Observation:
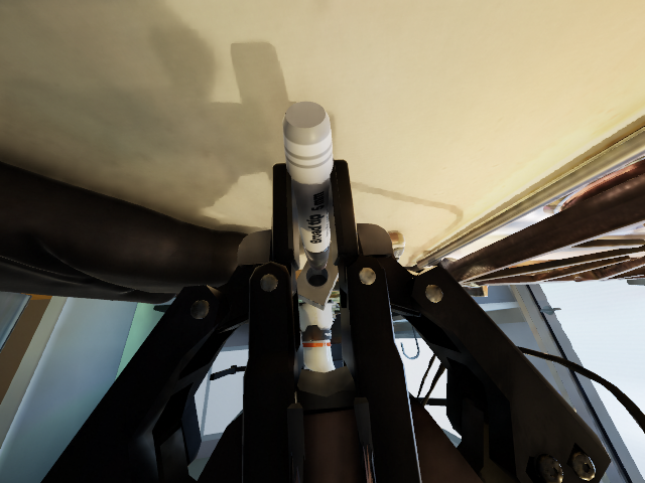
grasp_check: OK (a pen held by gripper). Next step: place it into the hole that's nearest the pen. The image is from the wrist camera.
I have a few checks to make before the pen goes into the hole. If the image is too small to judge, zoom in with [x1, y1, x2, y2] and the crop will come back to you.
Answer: [260, 200, 370, 310]
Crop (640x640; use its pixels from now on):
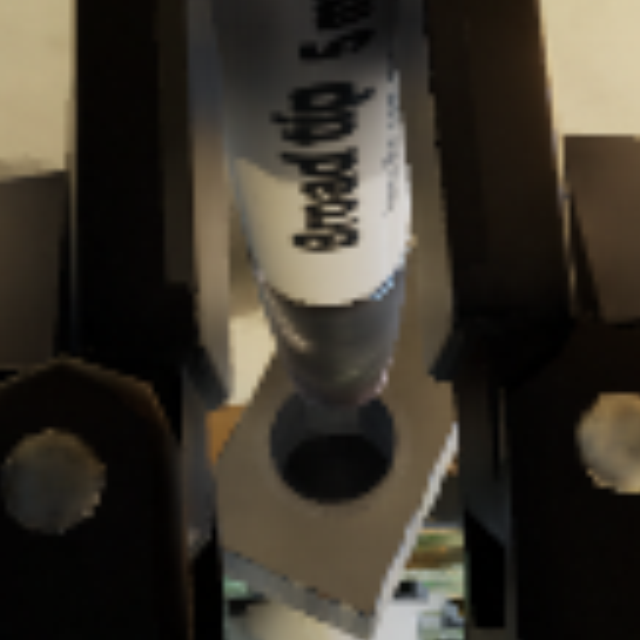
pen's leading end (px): [338, 364]
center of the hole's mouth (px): [332, 440]
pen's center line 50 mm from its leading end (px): [327, 238]
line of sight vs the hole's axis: 16°
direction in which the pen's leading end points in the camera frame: [0.01, 0.39, 0.92]
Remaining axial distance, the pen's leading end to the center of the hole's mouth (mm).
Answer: Unclear at this size: roughly 5 to 25 mm. A closer look would help.
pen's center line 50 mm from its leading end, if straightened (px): [330, 223]
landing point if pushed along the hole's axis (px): [339, 382]
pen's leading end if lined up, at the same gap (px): [331, 424]
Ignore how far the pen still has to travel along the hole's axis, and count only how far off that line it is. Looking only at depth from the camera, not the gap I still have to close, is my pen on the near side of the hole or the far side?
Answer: It's on the far side.
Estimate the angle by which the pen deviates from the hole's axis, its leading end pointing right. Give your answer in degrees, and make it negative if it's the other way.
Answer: 1
